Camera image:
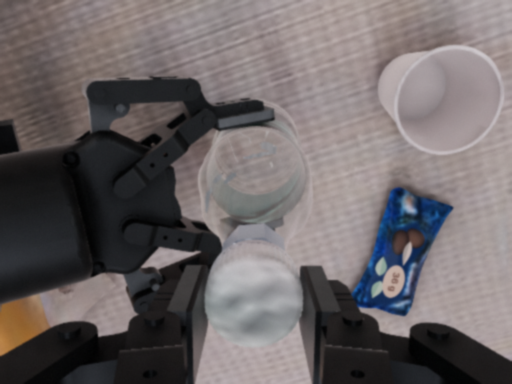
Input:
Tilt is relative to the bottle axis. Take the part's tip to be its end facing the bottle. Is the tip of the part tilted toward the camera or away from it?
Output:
away
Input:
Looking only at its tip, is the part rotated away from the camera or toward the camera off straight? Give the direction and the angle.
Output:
Away from the camera, 8.3°
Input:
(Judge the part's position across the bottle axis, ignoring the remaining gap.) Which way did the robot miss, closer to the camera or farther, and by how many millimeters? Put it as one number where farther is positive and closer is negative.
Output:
-2 mm
